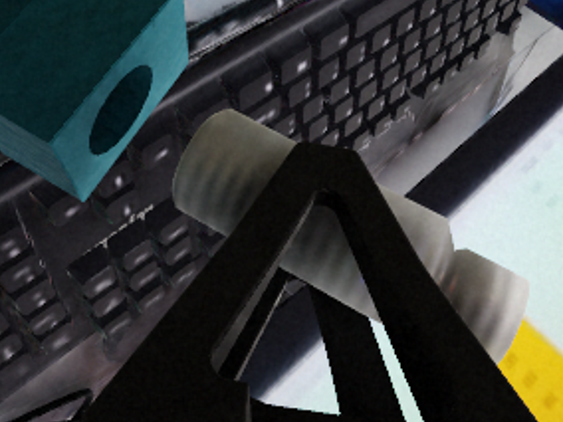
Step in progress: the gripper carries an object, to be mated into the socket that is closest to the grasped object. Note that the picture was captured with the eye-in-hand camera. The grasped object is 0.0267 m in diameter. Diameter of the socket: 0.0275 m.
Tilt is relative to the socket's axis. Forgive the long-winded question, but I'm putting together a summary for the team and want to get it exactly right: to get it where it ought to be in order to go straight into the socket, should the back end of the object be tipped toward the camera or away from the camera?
Away
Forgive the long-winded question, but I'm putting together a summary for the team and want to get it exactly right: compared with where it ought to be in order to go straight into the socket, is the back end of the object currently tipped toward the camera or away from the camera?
Toward
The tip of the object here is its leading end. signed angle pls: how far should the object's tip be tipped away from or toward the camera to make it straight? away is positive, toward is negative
-4.8°
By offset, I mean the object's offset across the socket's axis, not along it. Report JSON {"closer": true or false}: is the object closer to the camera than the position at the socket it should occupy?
{"closer": true}
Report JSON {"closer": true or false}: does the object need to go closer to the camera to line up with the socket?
{"closer": false}
